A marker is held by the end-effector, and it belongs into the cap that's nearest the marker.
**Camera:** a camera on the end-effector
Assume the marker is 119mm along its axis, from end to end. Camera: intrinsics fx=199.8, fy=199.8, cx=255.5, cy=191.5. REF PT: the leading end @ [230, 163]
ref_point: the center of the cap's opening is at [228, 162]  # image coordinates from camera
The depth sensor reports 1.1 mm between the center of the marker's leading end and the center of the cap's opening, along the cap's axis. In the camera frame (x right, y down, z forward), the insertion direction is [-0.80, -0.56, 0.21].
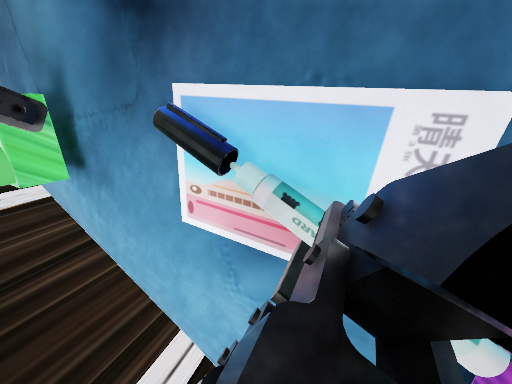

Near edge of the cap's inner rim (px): [223, 159]
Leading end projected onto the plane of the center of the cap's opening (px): [229, 162]
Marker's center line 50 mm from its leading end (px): [316, 227]
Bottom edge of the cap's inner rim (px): [220, 174]

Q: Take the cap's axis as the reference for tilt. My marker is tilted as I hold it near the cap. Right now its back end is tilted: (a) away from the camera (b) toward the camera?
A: b
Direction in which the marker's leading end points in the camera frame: [-0.77, -0.59, 0.25]

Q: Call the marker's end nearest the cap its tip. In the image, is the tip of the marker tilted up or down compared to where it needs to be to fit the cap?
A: up

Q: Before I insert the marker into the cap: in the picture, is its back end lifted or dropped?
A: Dropped
